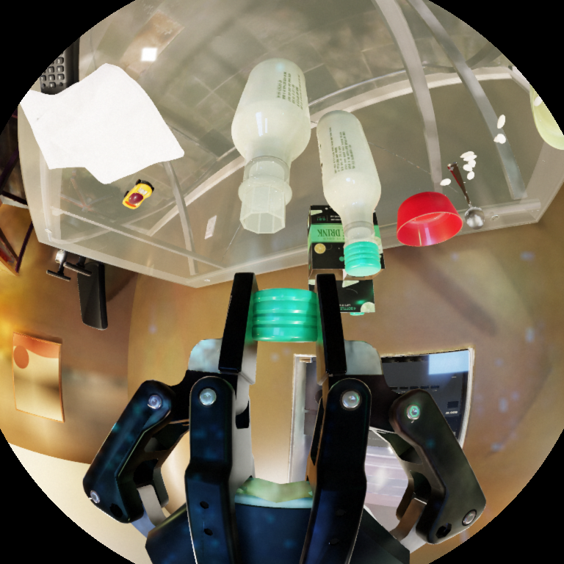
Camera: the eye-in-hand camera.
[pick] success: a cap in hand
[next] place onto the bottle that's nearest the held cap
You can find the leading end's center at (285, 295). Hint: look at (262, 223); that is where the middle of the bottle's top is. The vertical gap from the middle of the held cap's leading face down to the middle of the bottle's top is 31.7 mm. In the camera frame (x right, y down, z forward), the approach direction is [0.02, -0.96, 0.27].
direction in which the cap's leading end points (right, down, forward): [0.02, -0.96, 0.26]

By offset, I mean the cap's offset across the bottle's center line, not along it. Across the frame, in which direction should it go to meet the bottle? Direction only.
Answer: left

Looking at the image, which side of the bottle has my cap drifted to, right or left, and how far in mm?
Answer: Right, 10.6 mm
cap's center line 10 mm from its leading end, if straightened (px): (285, 321)
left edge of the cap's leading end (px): (252, 294)
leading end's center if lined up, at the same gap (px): (258, 294)
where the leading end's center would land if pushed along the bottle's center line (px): (287, 222)
